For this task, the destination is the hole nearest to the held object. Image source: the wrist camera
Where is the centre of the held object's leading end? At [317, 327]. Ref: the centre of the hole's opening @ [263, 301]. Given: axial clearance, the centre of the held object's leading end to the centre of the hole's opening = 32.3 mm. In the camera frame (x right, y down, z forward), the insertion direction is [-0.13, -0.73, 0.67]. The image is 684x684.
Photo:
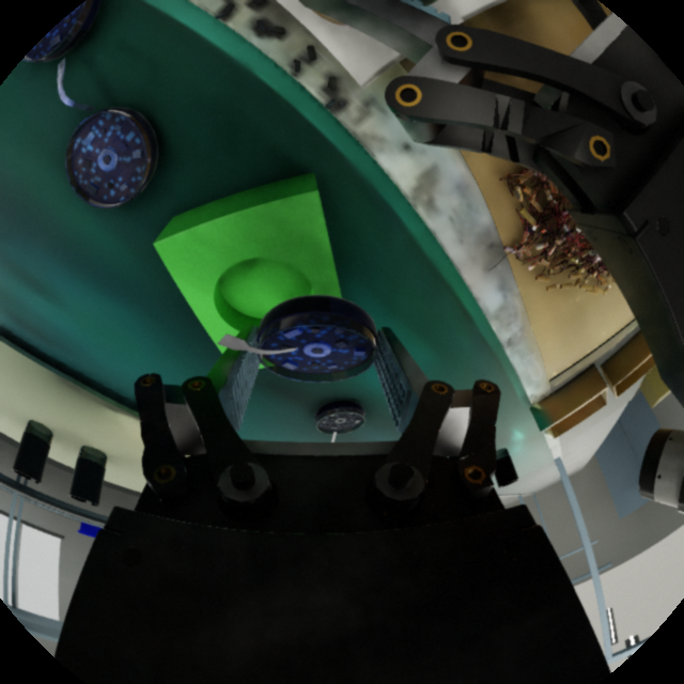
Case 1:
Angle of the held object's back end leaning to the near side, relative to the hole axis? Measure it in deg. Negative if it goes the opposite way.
-12
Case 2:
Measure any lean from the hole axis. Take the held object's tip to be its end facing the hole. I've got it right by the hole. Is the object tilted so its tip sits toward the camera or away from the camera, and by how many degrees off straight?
Tip toward the camera, 12°
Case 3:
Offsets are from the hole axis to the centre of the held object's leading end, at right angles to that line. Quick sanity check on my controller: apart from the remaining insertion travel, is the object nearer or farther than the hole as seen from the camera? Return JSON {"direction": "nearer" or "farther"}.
{"direction": "nearer"}
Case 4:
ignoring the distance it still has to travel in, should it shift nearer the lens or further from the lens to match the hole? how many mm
further from the lens, 7 mm
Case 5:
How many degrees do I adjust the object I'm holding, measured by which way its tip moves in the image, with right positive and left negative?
-4°
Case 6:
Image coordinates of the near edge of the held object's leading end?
[321, 292]
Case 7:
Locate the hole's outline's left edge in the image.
[214, 302]
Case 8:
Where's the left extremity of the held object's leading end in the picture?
[264, 324]
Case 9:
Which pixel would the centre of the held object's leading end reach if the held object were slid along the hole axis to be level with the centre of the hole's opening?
[313, 292]
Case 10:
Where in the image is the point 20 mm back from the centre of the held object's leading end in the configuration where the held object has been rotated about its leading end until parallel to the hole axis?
[320, 354]
